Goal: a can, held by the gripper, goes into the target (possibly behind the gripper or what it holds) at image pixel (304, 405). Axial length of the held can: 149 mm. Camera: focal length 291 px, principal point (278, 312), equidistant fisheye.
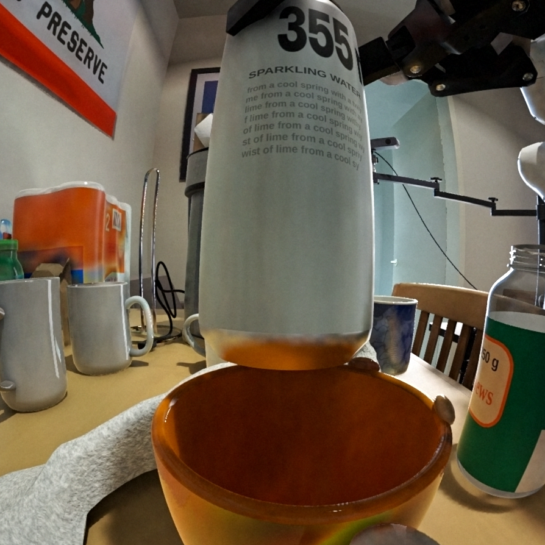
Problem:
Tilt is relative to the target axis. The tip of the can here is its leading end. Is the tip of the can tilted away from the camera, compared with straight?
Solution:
No

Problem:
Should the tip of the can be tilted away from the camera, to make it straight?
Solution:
Yes

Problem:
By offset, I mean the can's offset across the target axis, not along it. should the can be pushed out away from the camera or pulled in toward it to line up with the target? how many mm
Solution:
pulled in toward the camera, 19.1 mm

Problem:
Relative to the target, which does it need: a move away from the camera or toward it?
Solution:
toward

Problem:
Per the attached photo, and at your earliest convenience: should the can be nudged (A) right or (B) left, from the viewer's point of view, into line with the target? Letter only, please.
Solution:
A

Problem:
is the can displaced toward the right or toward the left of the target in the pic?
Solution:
toward the left
